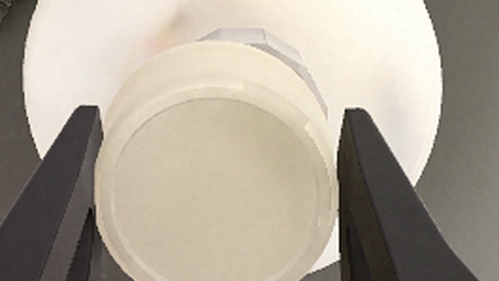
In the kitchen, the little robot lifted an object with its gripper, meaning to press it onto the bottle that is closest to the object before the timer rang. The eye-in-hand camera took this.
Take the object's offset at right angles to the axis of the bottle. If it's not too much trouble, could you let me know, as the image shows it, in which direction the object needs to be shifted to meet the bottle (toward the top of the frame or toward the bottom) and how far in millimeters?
Toward the top of the frame, 3 mm

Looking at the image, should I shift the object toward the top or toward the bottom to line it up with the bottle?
Shift it toward the top of the image.

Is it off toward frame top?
No

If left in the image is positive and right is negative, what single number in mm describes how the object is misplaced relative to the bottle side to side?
+4 mm

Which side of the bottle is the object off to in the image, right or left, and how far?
Left, 4 mm

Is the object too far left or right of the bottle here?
left
